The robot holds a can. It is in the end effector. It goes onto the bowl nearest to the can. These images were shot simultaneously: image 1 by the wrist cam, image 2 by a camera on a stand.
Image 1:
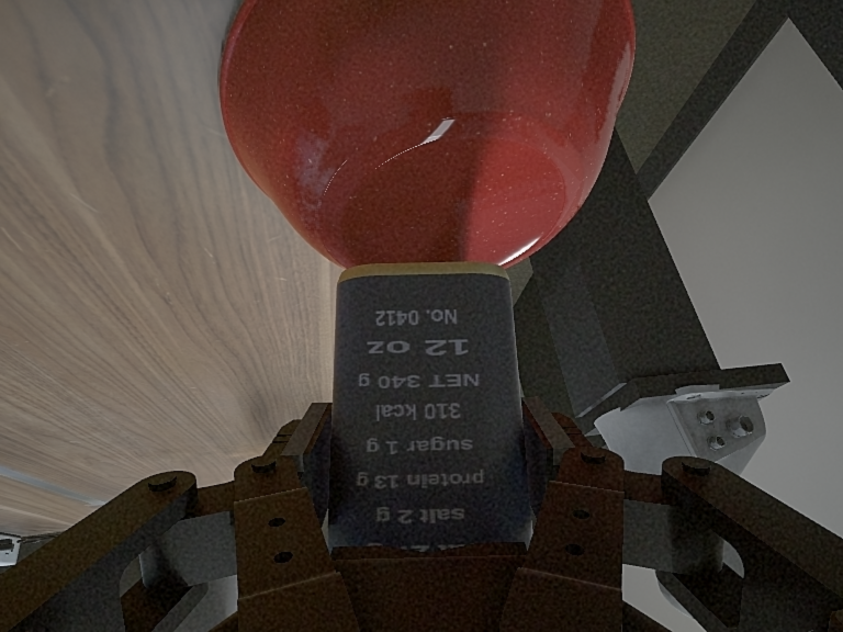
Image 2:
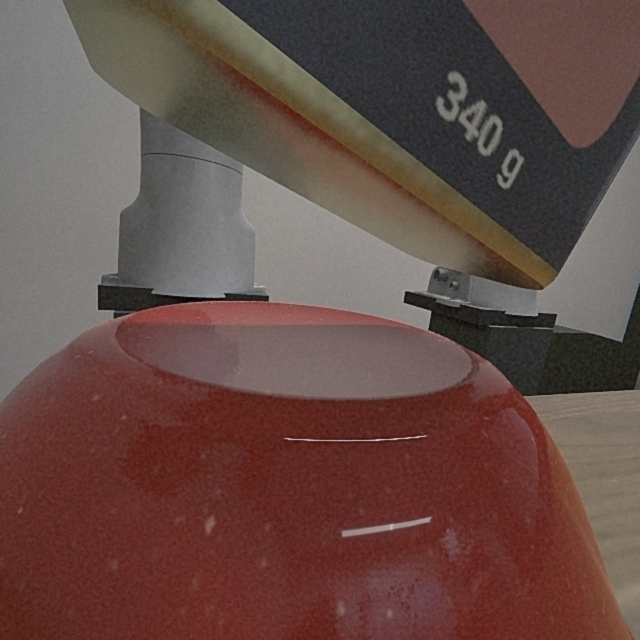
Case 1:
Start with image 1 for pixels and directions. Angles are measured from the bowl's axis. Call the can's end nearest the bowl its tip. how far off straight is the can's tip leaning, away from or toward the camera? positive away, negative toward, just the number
-15°
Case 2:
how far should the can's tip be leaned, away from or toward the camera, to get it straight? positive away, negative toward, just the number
+15°
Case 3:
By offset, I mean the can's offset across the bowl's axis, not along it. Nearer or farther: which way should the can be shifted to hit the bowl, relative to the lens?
Farther
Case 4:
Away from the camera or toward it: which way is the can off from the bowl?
toward
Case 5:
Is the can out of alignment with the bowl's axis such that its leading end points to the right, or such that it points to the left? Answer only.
right
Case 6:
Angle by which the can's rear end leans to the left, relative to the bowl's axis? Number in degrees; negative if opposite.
9
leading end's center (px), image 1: (422, 301)
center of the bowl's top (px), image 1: (452, 225)
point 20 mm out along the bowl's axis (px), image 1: (462, 270)
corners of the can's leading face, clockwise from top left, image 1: (332, 262), (513, 258), (474, 325), (367, 327)
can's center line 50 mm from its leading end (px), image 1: (426, 454)
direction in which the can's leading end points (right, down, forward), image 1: [-0.02, -0.98, 0.20]
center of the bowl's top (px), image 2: (302, 329)
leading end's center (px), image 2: (349, 203)
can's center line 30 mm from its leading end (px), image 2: (414, 48)
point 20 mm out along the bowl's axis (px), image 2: (311, 251)
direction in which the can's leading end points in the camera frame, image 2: [-0.39, 0.91, 0.16]
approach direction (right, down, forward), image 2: [-0.11, 0.98, 0.19]
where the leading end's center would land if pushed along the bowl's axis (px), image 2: (331, 347)
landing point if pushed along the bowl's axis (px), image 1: (410, 229)
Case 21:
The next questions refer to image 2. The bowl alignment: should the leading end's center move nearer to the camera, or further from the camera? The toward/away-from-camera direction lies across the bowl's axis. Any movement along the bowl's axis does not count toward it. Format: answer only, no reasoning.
further
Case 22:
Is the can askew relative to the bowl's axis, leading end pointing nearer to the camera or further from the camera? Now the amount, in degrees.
nearer, 1°
